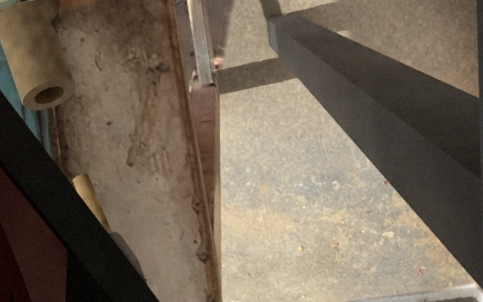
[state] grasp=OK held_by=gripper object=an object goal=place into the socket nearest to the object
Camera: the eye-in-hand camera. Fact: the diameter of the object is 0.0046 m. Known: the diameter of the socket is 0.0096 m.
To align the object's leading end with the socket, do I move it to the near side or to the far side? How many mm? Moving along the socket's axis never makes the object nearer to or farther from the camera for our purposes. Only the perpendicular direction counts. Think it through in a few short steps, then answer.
Leading end at (80, 177), socket at (49, 95)
Gap along the axis ≈ 27.5 mm
Pushed straight in, it lands at (49, 95)
Its miss has a component of 0.0 px to the near side
Scale that way ≈ 1.52 px/mm
Offset = 0.0 / 1.52 = 0.0 mm
Answer: 0.0 mm
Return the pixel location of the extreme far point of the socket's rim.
(52, 101)
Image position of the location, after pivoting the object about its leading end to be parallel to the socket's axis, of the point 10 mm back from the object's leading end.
(93, 210)
